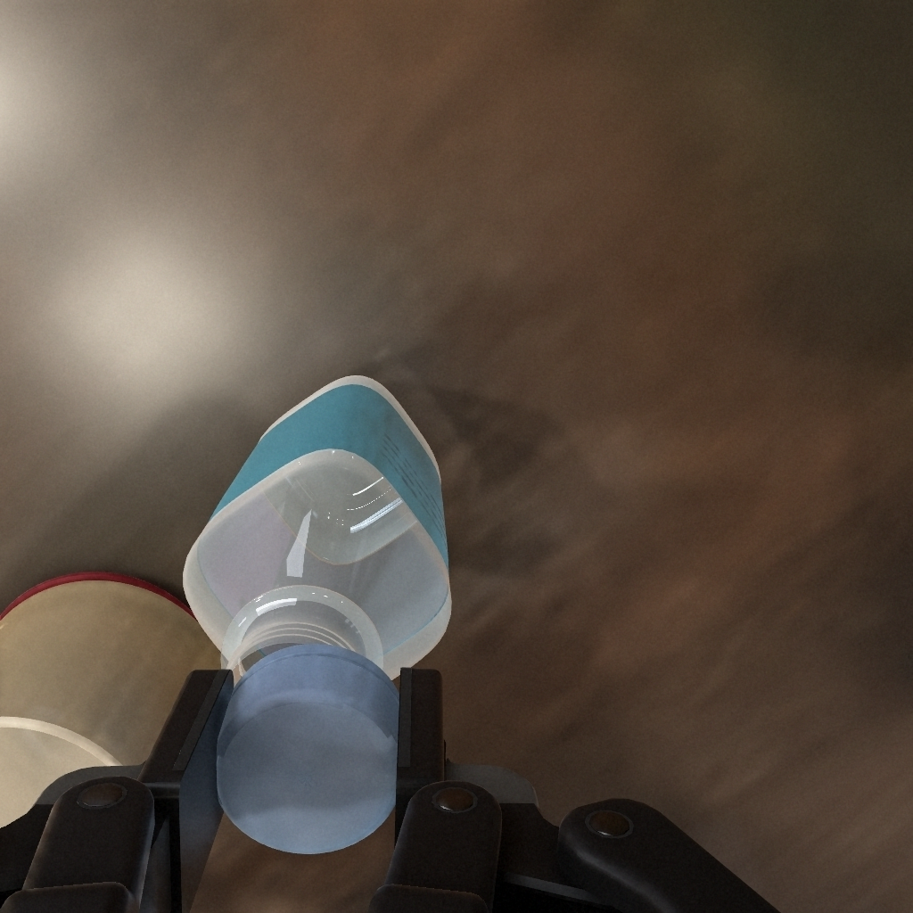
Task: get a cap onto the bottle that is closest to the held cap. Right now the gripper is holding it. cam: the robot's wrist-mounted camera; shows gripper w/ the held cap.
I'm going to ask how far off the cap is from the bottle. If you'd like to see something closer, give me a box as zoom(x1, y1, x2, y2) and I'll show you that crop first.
zoom(160, 470, 560, 870)
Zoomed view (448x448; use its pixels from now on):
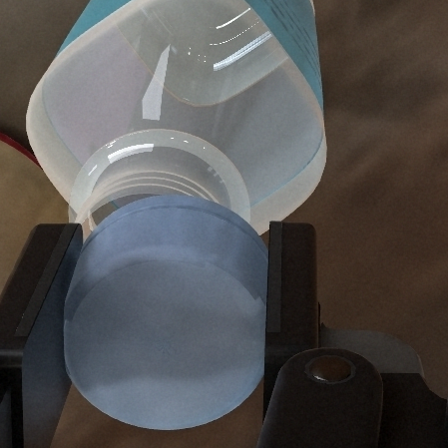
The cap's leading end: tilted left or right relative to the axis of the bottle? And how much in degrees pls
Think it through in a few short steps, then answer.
Leading end at [175, 282]
10 mm back along its center line: [169, 320]
If it were straight, that would be at [168, 320]
The difference has a component of 1.0 px right
At about 6.9 px/mm, that's 1.0 / 6.9 = 0.1 mm
Its tail end leans asin(0.1 / 10) = 1° that way, so its leading end points left
Final answer: Left, 1°
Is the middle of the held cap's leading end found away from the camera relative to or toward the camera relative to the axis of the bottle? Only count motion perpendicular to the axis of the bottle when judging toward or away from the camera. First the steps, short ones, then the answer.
Leading end at [175, 282], bottle at [148, 261]
Gap along the axis ≈ 9.5 mm
Pushed straight on, it lands at [181, 251]
Its miss has a component of 16.4 px toward the camera
Scale that way ≈ 5.46 px/mm
Offset = 16.4 / 5.46 = 3.0 mm
Final answer: Toward
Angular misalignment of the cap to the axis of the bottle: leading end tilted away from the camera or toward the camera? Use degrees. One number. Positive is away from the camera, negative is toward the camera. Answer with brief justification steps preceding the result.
Leading end at [175, 282]
10 mm back along its center line: [169, 320]
If it were straight, that would be at [168, 320]
The difference has a component of 0.7 px away from the camera
At about 6.02 px/mm, that's 0.7 / 6.02 = 0.1 mm
Its tail end leans asin(0.1 / 10) = 1° that way, so its leading end points toward the camera
Final answer: -1
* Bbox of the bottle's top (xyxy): [65, 186, 230, 333]
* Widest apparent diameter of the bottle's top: 165 px
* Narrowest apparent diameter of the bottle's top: 144 px
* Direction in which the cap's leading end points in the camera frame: [-0.05, -0.29, 0.96]
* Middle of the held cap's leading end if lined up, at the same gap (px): [140, 293]
